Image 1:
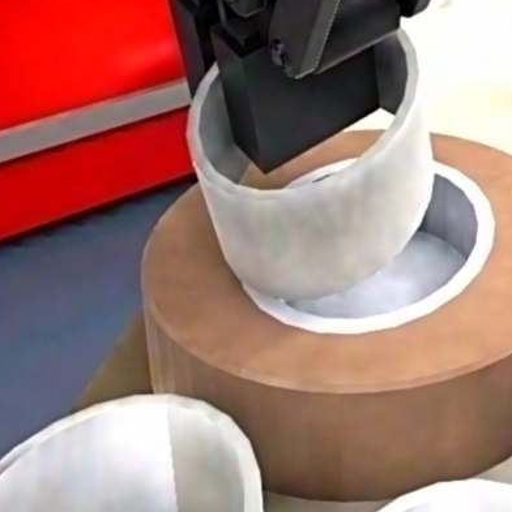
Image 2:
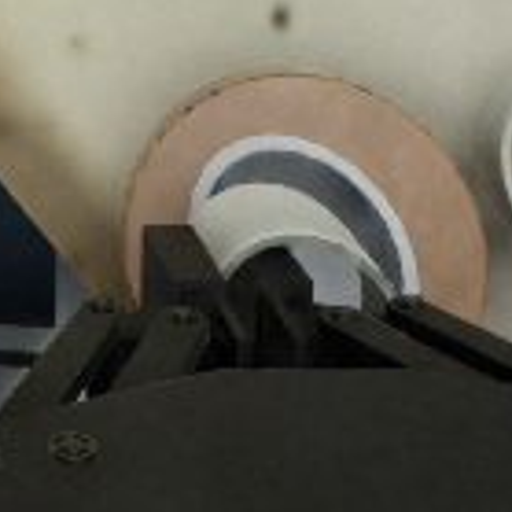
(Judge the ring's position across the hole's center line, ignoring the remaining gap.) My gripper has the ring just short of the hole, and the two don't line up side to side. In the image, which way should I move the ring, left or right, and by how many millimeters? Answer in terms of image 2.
Right, 4.9 mm

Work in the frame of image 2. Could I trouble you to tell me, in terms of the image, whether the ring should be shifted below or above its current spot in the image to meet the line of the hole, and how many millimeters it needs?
Above, 2.8 mm

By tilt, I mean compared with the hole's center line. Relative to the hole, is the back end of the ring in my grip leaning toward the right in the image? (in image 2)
Yes

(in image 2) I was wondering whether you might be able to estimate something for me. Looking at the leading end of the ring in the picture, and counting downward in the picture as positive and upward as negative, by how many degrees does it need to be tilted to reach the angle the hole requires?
+15°

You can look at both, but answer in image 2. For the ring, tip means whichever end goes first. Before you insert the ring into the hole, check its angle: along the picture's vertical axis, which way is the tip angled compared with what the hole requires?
Up
